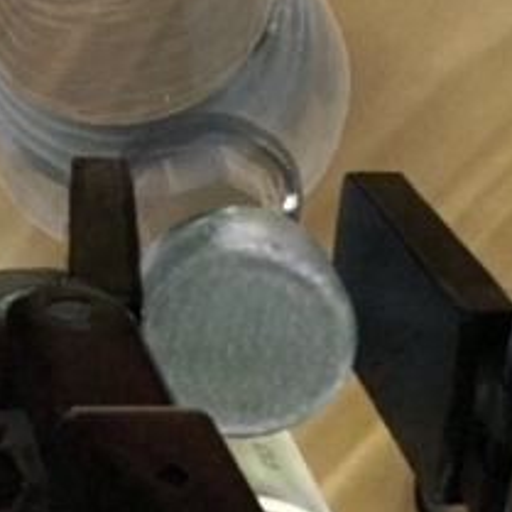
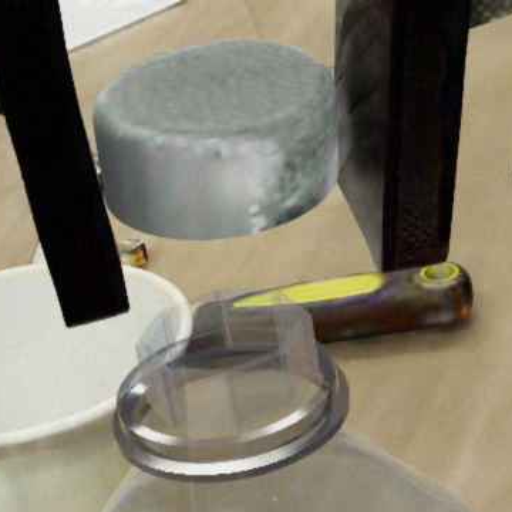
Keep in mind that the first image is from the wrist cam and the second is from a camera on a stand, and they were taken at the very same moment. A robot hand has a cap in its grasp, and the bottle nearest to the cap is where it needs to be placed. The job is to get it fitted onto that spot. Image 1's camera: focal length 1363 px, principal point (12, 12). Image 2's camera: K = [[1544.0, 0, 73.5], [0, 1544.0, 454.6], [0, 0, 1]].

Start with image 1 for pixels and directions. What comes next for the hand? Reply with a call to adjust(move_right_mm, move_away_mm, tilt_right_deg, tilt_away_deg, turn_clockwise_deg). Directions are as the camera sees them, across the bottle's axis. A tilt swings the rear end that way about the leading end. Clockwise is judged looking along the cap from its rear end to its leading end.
adjust(0.0, 6.5, 1, 4, 0)
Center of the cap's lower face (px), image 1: (232, 301)
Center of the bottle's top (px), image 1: (213, 240)
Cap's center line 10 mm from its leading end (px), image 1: (247, 349)
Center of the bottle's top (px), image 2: (221, 330)
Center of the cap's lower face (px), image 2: (220, 179)
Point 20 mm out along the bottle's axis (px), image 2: (193, 179)
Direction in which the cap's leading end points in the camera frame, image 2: [0.17, 0.78, 0.60]
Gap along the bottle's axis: 22 mm
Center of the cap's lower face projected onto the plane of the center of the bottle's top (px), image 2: (251, 349)
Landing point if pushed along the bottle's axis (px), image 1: (200, 202)
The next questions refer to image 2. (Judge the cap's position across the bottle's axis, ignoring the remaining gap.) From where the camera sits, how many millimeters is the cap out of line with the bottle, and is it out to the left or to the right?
3 mm, to the right
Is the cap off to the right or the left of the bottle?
It's off to the right.
